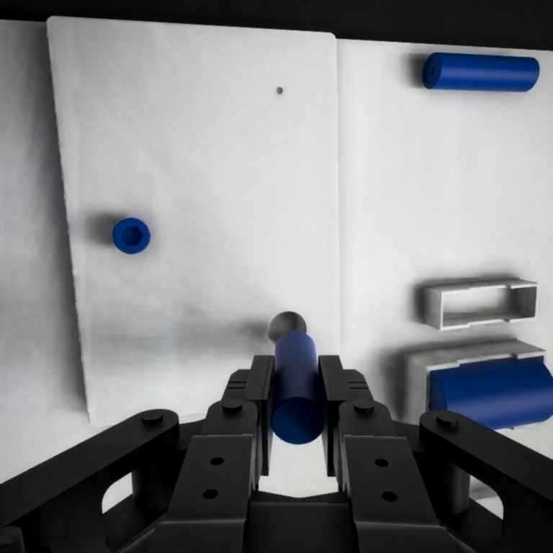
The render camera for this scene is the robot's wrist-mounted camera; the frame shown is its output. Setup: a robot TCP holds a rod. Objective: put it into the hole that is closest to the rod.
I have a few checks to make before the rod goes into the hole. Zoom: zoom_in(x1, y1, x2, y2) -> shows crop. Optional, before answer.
zoom_in(240, 300, 390, 450)
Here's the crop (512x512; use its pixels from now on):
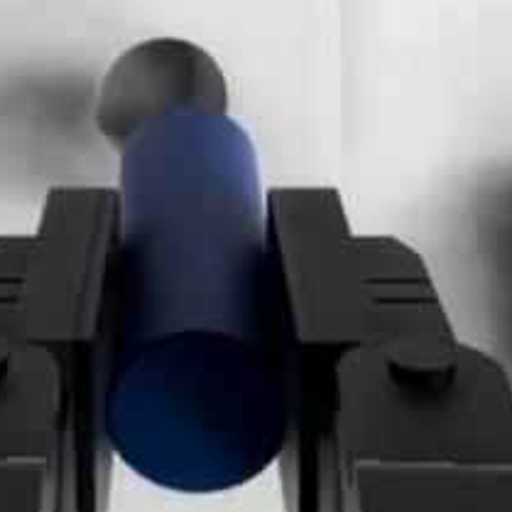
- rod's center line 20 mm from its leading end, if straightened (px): (243, 226)
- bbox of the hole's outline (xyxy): [96, 39, 226, 170]
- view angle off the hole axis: 22°
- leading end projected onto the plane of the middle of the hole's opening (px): (161, 138)
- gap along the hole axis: 12.1 mm
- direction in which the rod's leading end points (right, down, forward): [0.03, -0.28, 0.96]

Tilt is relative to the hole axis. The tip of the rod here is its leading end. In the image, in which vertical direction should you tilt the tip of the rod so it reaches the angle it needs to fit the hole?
Down

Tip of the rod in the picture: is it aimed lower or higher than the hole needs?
higher
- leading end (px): (189, 168)

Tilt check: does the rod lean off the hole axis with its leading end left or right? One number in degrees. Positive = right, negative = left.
15

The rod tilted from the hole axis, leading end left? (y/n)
no

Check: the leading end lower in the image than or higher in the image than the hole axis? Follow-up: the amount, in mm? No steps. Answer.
lower, 4.3 mm

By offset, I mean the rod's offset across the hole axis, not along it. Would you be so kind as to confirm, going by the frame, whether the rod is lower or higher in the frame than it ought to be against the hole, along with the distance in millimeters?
Lower, 4.3 mm
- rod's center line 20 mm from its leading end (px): (192, 251)
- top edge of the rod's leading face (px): (189, 103)
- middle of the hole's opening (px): (162, 104)
